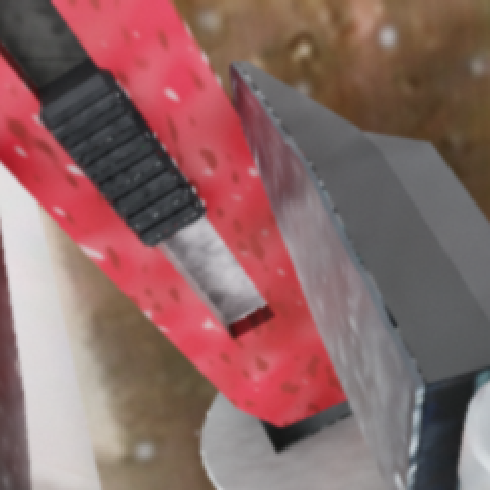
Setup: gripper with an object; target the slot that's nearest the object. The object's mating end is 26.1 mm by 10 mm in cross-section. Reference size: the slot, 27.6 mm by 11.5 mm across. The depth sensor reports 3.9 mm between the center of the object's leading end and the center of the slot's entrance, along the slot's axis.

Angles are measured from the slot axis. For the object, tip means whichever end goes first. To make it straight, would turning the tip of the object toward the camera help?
Yes

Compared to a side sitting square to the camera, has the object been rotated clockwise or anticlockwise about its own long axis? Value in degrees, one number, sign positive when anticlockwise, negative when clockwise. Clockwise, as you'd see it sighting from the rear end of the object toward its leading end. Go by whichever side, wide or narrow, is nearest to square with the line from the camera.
-10

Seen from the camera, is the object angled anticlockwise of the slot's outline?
No

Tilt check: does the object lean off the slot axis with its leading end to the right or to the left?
right

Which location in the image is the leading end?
(325, 389)

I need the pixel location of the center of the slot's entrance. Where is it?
(330, 402)

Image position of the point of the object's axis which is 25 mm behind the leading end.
(268, 311)

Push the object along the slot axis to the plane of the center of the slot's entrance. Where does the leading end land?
(330, 402)

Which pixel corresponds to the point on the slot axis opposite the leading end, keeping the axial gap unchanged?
(324, 388)
